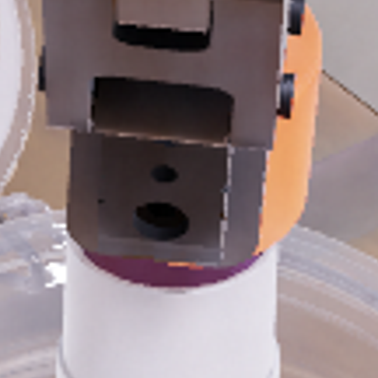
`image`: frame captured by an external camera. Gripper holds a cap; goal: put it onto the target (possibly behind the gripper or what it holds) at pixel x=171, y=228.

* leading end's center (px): (191, 180)
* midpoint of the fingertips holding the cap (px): (180, 93)
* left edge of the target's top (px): (64, 225)
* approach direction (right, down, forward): [-0.01, 0.80, 0.60]
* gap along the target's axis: 7.4 mm
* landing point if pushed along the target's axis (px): (189, 230)
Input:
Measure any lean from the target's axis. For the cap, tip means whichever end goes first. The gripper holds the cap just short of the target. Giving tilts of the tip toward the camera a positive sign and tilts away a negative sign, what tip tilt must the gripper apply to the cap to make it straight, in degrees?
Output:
+12°
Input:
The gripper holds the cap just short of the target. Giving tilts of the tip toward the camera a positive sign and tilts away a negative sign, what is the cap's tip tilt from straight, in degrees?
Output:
-12°
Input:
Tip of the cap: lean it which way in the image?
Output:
Right
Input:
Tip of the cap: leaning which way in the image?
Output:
Left
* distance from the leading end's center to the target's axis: 2.1 mm
